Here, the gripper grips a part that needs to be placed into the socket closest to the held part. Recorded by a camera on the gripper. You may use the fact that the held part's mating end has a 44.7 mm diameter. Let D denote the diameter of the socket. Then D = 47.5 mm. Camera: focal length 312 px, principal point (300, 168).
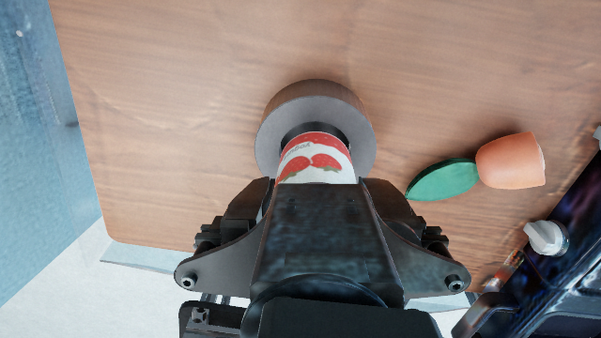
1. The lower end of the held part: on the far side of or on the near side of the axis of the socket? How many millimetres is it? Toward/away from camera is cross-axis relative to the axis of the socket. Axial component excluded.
far side, 0.1 mm
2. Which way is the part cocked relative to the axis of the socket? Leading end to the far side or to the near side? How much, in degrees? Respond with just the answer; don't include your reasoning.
far side, 5°
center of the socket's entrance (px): (314, 154)
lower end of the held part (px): (315, 163)
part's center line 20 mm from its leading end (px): (315, 179)
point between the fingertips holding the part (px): (315, 196)
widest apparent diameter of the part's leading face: 71 px
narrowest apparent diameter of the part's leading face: 62 px
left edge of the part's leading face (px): (280, 163)
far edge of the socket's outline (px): (314, 182)
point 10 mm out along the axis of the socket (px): (314, 162)
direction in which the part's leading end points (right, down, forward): [0.03, -0.49, 0.87]
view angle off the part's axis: 28°
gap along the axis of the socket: 11.0 mm
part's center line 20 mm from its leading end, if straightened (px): (315, 182)
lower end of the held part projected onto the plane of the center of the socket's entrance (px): (315, 154)
